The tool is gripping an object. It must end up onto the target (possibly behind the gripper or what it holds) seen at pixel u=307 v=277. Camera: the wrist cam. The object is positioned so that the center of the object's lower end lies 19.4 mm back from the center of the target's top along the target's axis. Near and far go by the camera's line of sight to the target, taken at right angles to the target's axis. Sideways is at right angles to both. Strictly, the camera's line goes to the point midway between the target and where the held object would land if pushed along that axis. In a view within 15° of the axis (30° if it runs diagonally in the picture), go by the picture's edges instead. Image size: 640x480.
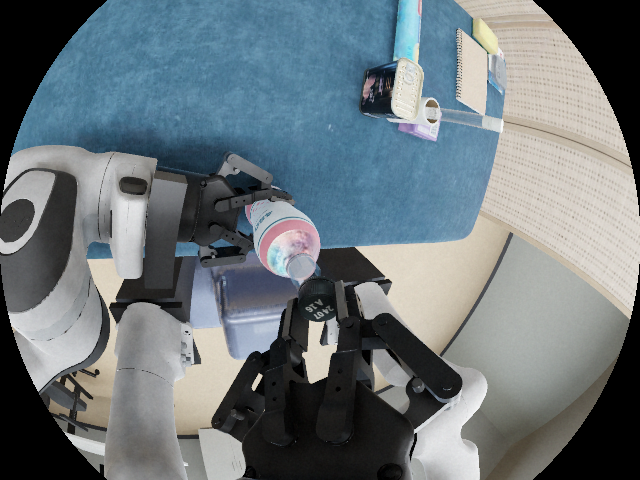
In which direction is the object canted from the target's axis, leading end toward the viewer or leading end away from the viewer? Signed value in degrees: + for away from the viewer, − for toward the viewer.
9.9
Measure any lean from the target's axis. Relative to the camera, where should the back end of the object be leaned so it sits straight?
Away from the camera
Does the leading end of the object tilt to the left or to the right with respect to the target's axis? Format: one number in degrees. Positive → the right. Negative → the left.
20.1
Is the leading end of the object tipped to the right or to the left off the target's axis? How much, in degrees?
20.1 degrees right
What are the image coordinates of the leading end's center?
[318, 291]
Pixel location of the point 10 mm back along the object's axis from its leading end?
[318, 300]
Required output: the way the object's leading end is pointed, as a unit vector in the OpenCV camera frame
[0.00, -0.47, 0.88]
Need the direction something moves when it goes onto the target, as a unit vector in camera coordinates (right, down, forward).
[-0.38, -0.45, 0.81]
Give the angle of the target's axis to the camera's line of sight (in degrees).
42.3
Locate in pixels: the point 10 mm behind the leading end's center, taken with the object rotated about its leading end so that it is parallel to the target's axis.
[324, 300]
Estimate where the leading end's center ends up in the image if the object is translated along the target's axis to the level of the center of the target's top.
[310, 277]
